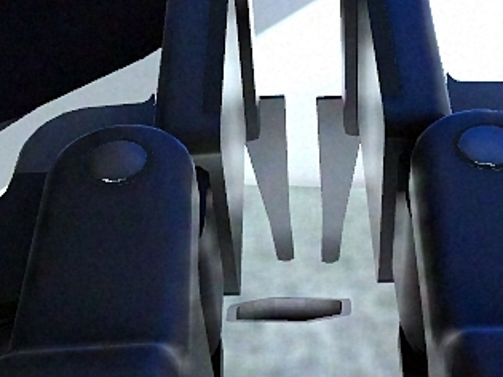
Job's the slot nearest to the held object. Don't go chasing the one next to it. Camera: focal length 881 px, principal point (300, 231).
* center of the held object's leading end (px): (308, 260)
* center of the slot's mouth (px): (289, 309)
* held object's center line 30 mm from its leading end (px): (299, 82)
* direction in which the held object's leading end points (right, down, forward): [0.04, 0.78, 0.62]
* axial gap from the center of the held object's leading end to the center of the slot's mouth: 13.8 mm
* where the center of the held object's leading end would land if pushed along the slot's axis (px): (310, 325)
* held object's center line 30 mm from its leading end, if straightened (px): (301, 84)

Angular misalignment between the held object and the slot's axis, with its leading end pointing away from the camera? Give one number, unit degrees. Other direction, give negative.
-1

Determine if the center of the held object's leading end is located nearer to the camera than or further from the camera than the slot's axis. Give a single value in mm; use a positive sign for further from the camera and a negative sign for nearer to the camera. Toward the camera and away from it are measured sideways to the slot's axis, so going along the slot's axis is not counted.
-3.9

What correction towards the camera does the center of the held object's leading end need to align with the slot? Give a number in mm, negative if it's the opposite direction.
-3.9

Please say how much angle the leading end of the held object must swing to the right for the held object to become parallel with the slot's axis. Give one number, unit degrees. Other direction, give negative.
0
